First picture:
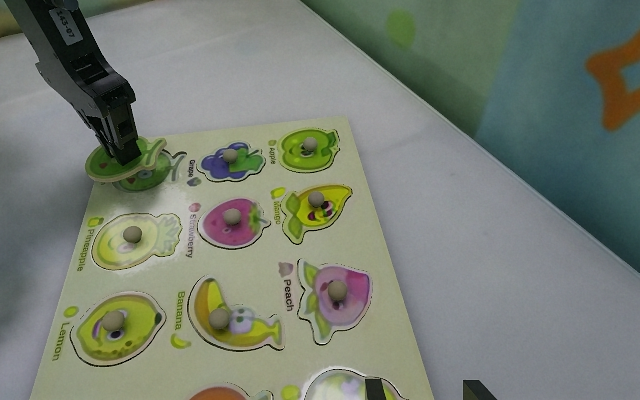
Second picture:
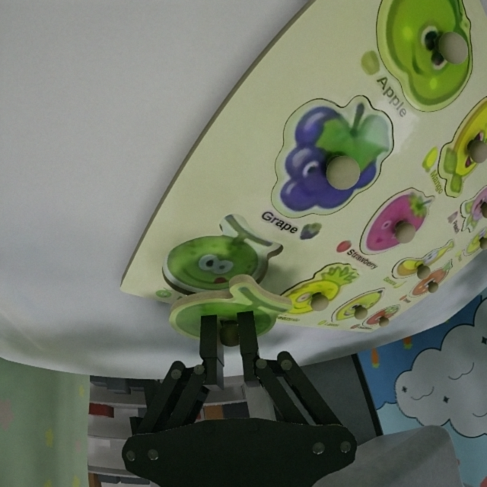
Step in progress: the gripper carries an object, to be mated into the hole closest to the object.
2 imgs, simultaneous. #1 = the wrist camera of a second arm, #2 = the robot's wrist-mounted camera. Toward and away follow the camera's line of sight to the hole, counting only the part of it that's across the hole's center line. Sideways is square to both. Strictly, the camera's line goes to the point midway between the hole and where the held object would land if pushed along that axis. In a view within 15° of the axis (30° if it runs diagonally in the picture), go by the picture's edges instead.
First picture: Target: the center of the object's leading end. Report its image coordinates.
(128, 157)
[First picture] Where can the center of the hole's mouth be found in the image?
(150, 167)
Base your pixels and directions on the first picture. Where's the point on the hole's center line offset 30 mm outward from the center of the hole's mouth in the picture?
(137, 140)
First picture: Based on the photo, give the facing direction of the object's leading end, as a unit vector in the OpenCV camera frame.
[0.08, 0.70, 0.71]
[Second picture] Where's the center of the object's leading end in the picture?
(229, 312)
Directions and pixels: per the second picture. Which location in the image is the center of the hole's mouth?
(222, 265)
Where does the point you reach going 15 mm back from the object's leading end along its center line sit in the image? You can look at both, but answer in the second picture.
(230, 341)
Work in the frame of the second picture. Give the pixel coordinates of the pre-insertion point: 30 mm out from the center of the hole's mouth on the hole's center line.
(230, 321)
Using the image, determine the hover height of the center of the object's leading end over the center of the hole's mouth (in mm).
19.9 mm
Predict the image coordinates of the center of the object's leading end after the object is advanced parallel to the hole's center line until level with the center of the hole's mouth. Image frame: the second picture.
(224, 279)
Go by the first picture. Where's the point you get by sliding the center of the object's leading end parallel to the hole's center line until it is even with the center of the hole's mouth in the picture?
(137, 174)
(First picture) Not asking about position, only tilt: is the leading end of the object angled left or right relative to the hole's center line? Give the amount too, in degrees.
right, 0.6°
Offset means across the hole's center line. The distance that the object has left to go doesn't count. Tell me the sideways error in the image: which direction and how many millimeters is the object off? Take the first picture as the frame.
Left, 11.6 mm
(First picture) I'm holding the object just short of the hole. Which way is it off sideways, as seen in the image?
Left.
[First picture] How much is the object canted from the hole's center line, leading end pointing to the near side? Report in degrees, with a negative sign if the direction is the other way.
5.0
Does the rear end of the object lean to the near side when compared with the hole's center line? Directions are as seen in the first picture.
no
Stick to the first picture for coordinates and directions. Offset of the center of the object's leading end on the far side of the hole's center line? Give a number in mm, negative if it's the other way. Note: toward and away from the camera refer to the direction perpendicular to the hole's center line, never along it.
-2.7
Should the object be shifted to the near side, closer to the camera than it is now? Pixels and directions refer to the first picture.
No
